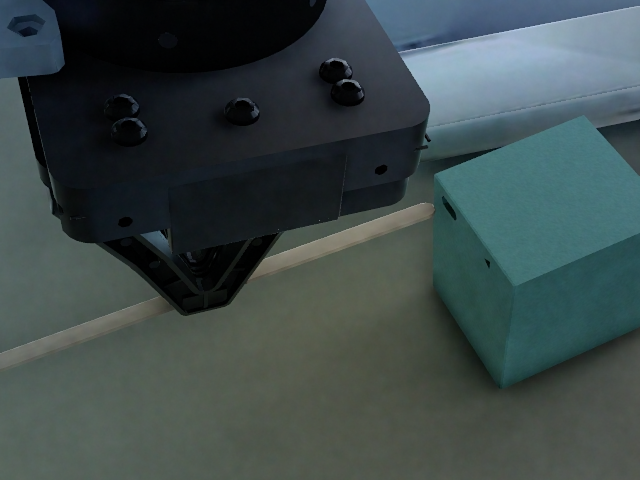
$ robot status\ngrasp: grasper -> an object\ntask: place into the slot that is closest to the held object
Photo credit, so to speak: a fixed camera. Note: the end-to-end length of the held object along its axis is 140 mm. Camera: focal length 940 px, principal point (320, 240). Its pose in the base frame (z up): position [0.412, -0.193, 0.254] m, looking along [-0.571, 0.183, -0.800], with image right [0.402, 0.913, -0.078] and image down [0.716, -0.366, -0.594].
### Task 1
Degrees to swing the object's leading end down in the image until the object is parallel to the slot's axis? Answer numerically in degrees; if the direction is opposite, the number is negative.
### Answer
-2

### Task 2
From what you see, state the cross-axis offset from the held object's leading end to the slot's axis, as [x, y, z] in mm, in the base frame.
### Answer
[5.1, 0.0, 4.3]

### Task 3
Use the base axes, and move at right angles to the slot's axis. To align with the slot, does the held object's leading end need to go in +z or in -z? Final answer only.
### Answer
+z

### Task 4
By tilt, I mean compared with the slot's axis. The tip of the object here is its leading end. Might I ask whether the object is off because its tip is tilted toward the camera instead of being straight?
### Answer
Yes

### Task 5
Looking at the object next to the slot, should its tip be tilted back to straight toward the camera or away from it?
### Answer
Its tip should be tilted back away from the camera.

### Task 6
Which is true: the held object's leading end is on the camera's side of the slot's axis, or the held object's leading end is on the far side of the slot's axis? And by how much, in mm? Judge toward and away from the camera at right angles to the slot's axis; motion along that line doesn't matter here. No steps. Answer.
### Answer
Far side, 6.4 mm

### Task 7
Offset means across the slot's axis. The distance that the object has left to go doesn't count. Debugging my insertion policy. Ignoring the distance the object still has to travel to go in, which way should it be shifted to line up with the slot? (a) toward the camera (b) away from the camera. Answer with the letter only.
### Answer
a

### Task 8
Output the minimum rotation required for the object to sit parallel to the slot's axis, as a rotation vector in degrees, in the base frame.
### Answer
[-2, 0, 4]

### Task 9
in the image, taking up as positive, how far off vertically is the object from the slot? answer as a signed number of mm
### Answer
+1.7 mm

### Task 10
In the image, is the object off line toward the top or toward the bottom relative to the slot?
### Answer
Toward the top

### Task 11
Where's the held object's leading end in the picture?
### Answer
(434, 207)

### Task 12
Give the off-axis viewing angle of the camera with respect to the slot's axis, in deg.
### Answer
71 degrees

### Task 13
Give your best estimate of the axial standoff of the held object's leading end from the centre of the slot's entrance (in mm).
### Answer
1.7 mm

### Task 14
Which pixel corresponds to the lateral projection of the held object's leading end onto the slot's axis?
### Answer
(443, 210)

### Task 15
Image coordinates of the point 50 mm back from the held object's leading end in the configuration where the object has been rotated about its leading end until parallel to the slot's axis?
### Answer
(271, 273)

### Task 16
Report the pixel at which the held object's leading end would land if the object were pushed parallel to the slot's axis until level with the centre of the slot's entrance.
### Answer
(440, 205)
